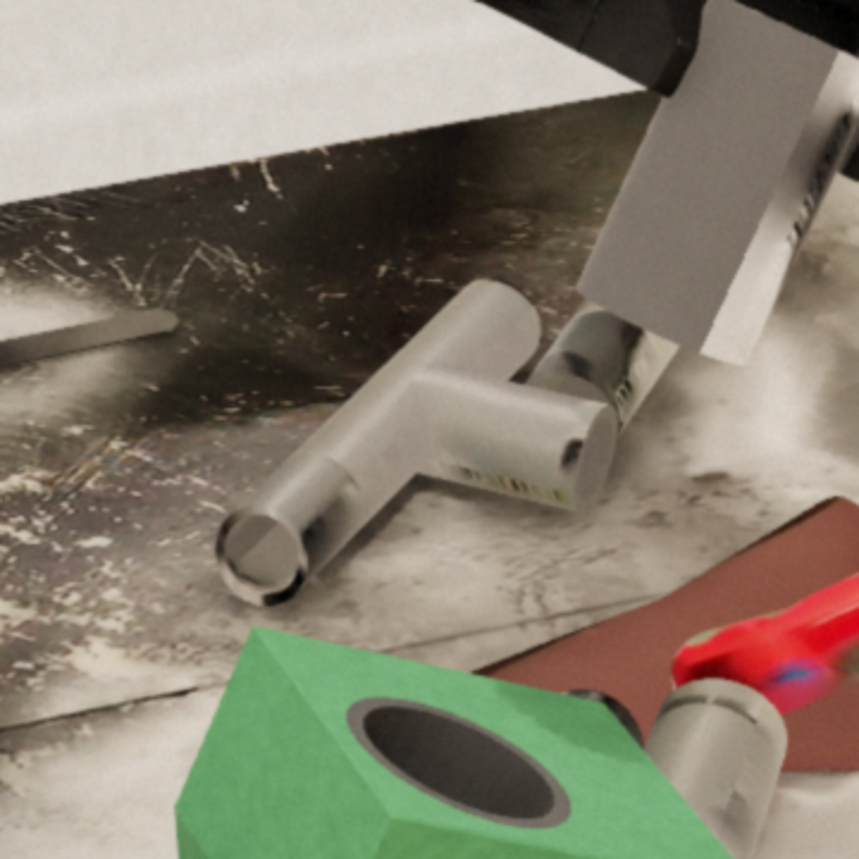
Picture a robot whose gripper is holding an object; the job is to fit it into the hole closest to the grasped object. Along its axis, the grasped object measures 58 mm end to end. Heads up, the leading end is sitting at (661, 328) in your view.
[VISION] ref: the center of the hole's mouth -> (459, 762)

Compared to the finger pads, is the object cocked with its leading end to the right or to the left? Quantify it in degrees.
0.1° right
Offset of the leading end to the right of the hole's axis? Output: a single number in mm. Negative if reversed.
1
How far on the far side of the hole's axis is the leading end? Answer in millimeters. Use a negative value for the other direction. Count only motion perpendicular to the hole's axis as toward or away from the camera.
11
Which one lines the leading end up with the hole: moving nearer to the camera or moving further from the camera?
Nearer
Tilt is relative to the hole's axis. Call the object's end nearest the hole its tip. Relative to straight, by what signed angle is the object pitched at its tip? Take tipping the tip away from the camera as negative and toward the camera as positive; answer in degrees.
+9.8°
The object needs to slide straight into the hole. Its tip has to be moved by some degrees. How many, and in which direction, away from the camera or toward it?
9.8 degrees, away from the camera.
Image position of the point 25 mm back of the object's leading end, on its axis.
(720, 200)
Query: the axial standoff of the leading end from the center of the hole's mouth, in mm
86
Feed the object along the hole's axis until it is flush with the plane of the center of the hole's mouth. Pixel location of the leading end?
(472, 745)
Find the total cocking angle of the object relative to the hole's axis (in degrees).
9.8
